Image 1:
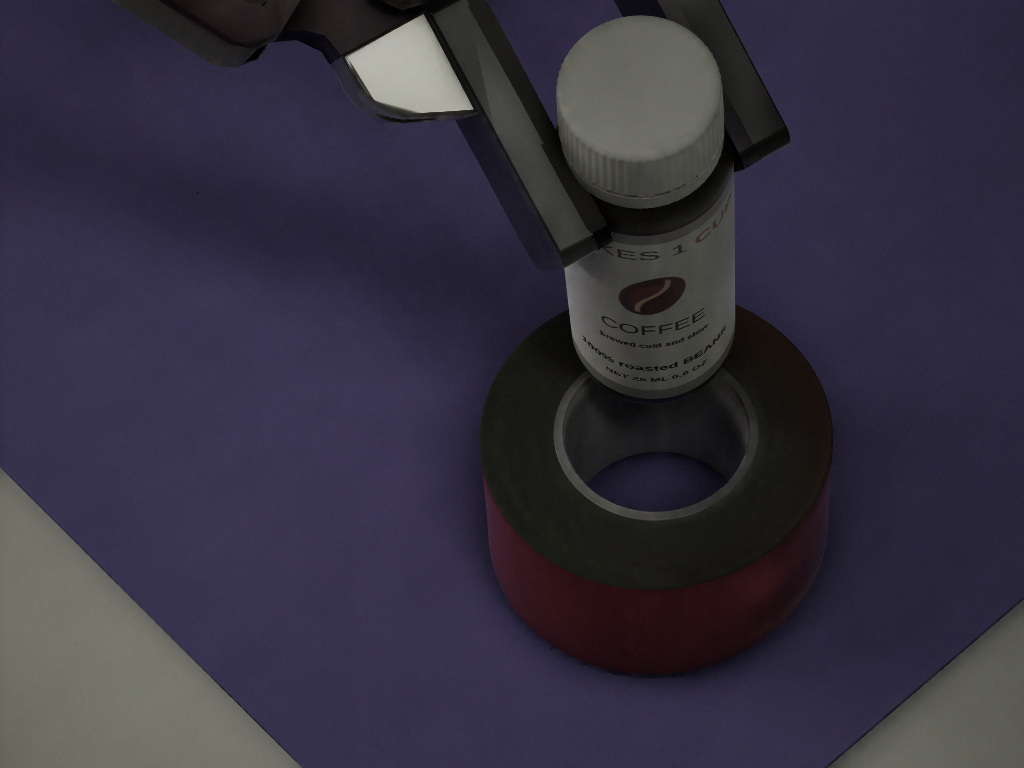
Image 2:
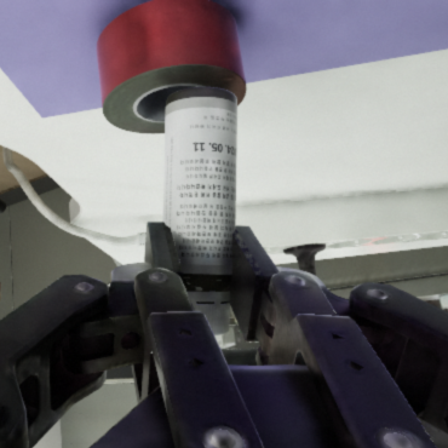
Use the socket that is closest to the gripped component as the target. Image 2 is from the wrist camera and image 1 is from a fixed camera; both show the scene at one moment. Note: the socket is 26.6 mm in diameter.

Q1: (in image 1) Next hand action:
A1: Tilt the gripped component's tail end 11 degrees away from the viewer, pivoting on its leading end. Shift the gripped component 14.4 mm toward the viewer. Then push it straight in.
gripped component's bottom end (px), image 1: (653, 333)
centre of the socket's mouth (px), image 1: (656, 431)
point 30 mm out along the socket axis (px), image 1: (654, 313)
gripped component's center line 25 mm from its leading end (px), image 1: (649, 262)
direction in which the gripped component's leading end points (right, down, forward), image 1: [0.06, 0.39, 0.92]
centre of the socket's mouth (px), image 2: (174, 104)
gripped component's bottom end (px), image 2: (201, 97)
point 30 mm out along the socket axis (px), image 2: (183, 183)
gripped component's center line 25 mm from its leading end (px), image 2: (199, 171)
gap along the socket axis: 4.2 mm
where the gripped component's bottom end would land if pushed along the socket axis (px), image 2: (199, 85)
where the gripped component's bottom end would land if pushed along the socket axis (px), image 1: (654, 349)
